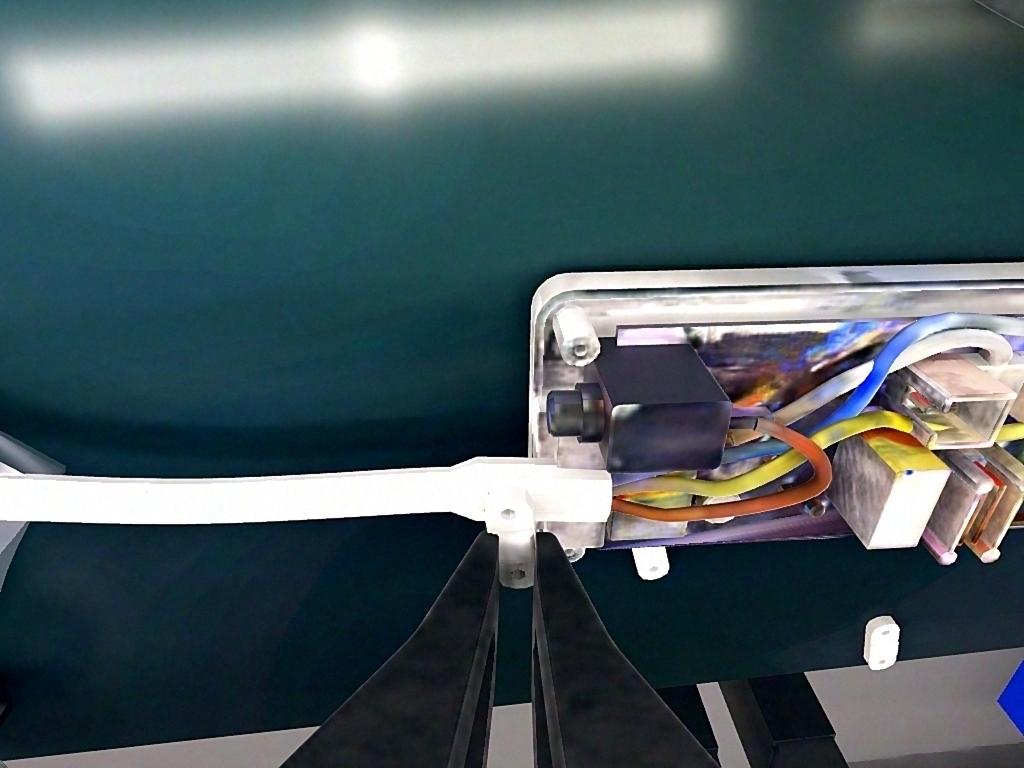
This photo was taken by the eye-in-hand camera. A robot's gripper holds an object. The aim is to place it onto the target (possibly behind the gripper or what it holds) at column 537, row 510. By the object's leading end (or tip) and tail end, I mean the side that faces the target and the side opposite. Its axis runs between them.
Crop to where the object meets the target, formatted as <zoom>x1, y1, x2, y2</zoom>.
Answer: <zoom>290, 310, 670, 690</zoom>
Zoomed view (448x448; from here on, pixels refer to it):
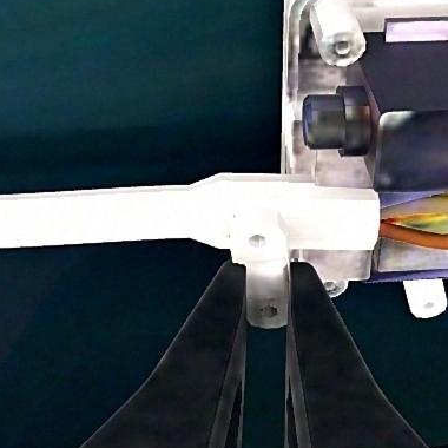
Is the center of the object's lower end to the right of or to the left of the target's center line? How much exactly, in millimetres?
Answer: left, 4.6 mm
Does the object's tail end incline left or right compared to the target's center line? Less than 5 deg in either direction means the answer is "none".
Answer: left
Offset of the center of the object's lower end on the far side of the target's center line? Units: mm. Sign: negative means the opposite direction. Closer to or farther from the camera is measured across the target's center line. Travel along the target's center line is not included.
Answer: -2.4
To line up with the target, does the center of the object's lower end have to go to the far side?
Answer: yes
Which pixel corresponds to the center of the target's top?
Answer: [291, 236]
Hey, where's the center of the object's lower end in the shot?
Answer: [264, 262]
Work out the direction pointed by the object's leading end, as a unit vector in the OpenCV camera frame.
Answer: [0.04, -0.52, 0.85]
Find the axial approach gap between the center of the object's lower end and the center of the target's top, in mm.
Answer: 7.2 mm
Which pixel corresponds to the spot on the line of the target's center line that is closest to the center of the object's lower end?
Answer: [297, 270]
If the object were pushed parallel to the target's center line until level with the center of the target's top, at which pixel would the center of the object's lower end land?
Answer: [260, 228]
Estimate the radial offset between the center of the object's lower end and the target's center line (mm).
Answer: 5.2 mm
